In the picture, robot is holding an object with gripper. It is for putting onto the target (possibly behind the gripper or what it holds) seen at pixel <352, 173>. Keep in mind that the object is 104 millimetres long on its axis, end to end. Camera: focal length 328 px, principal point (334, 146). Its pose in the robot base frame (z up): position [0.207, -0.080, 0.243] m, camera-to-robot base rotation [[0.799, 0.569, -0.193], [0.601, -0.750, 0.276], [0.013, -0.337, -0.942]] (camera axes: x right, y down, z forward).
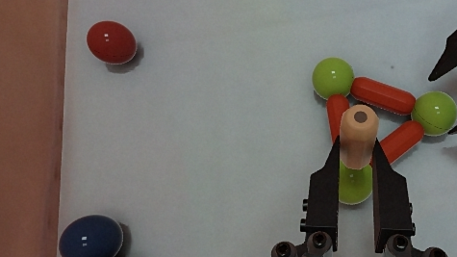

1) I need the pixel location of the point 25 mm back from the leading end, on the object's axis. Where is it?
(354, 159)
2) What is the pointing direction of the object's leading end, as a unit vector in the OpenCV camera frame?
[0.01, 0.40, 0.92]
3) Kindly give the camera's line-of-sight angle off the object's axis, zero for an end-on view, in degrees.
19
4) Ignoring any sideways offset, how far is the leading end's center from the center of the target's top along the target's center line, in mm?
Hard to tell from this far: about 0 to 18 mm. A closer look would settle it.
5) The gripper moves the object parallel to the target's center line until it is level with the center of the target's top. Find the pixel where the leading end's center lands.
(352, 174)
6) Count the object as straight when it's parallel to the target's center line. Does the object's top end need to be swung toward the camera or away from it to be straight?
The top end needs to be swung toward the camera.
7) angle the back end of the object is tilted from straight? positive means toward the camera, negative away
-4°
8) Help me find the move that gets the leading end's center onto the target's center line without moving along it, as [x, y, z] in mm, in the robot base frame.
[-0.3, 0.0, 0.0]
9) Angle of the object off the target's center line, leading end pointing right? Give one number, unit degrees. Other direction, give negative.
2
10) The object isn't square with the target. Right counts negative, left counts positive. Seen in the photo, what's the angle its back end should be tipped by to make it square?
-2°
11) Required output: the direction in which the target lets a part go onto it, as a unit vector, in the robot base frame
[0.00, 0.00, -1.00]
